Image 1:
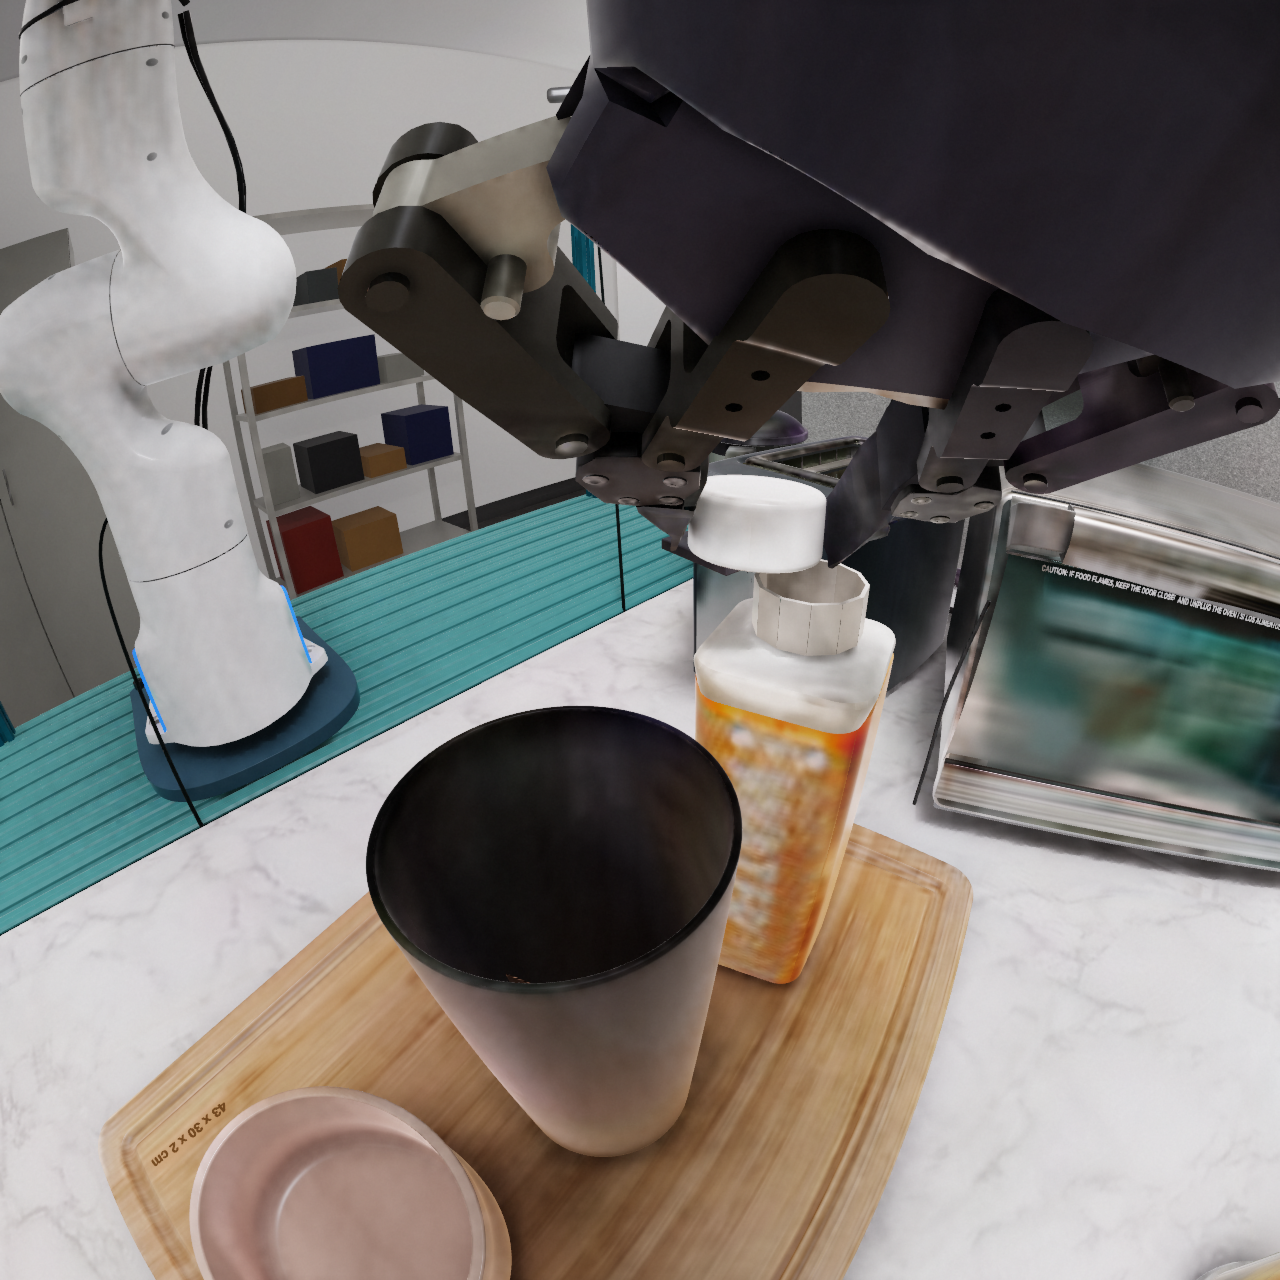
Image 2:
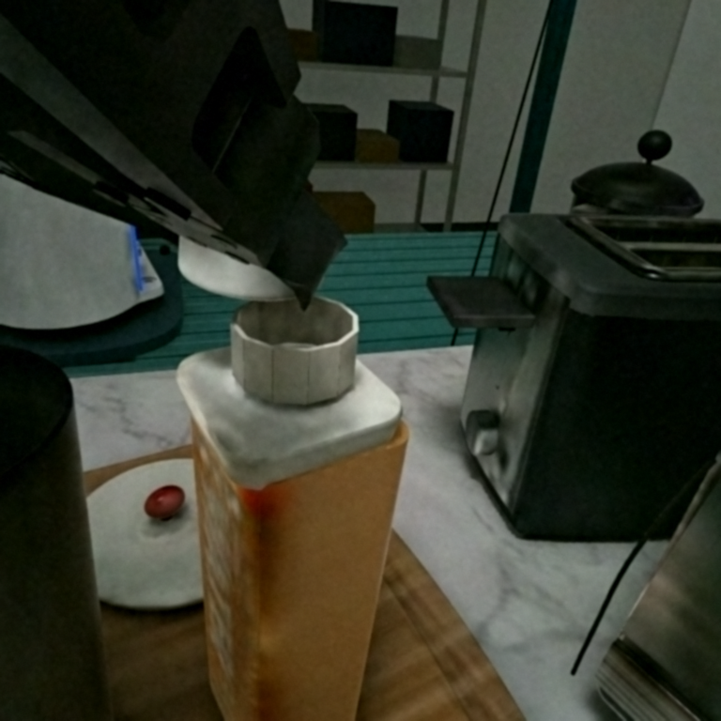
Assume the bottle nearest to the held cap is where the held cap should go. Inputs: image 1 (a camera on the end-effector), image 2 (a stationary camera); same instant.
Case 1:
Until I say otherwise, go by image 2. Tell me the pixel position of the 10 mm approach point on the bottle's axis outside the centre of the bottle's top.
(296, 287)
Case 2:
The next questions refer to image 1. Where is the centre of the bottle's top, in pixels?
(812, 579)
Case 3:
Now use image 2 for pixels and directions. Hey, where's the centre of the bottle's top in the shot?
(295, 319)
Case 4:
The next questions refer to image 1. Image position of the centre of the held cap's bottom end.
(754, 551)
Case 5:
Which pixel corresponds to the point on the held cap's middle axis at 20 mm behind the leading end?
(760, 489)
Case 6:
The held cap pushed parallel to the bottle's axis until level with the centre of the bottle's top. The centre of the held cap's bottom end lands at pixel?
(753, 575)
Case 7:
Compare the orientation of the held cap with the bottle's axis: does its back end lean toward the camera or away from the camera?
Away
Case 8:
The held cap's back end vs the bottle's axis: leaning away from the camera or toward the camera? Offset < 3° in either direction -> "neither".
Away
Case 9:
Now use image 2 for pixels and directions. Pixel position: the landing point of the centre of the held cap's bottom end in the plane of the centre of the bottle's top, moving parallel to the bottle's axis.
(252, 298)
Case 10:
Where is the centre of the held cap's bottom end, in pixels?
(252, 273)
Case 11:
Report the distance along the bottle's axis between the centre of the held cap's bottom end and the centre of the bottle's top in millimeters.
8.2 mm
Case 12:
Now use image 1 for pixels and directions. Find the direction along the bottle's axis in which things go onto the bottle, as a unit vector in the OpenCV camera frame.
[0.03, 0.87, 0.50]
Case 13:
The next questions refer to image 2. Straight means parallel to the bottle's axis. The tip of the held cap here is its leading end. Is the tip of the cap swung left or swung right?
It's swung left.
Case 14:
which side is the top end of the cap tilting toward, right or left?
right
